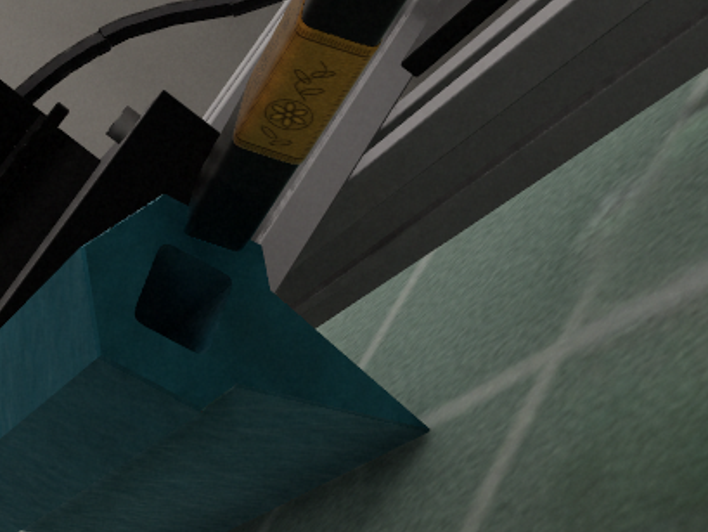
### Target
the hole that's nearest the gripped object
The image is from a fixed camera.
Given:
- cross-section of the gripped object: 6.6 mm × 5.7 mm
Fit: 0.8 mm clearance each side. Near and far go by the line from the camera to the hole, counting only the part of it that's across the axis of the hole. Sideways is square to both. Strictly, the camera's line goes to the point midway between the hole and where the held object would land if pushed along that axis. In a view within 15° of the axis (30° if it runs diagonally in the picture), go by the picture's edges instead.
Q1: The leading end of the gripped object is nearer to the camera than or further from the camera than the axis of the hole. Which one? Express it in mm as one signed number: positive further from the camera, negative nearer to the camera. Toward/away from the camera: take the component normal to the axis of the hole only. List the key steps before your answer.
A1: Leading end at (219, 214), hole at (183, 298)
Gap along the axis ≈ 4.4 mm
Pushed straight in, it lands at (197, 233)
Its miss has a component of 53.1 px further from the camera
Scale that way ≈ 9.81 px/mm
Offset = 53.1 / 9.81 = 5.4 mm
Final answer: 5.4

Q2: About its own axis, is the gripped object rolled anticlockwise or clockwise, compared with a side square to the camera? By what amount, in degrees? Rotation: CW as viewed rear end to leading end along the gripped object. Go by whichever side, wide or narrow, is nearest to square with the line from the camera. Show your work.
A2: Across its leading end, its midline runs from (188, 204) to (250, 224)
Square to the camera, that would run from (190, 198) to (247, 231)
So it's rolled about 14° anticlockwise
Final answer: 14° anticlockwise

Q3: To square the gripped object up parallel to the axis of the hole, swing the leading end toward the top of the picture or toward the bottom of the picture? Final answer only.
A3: up

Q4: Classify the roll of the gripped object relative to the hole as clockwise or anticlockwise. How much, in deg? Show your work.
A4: Across its leading end, its midline runs from (188, 204) to (250, 224)
Matched to the hole, that would run from (188, 202) to (249, 227)
So it's rolled about 6° anticlockwise
Final answer: 6° anticlockwise

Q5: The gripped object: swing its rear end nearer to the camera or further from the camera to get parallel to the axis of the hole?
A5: further
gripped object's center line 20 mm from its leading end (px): (283, 107)
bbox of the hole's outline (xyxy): [130, 239, 235, 358]
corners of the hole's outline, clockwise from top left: (161, 239), (235, 278), (206, 358), (130, 318)
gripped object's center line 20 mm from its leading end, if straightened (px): (332, 114)
